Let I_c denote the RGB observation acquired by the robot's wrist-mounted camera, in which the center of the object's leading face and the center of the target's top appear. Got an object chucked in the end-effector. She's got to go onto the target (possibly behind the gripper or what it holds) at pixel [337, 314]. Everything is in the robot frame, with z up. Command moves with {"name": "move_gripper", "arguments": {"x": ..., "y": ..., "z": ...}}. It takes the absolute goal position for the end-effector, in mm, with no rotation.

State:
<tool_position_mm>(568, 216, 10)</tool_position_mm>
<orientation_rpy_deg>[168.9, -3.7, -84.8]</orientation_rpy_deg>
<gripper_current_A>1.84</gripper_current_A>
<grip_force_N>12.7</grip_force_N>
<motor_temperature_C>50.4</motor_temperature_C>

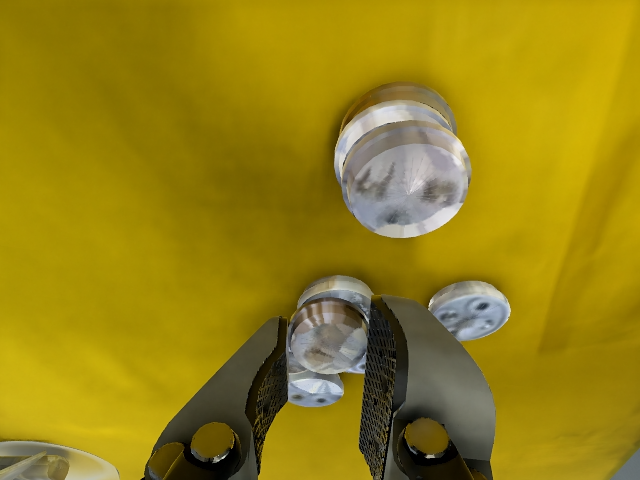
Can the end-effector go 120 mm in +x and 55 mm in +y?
{"name": "move_gripper", "arguments": {"x": 688, "y": 271, "z": 10}}
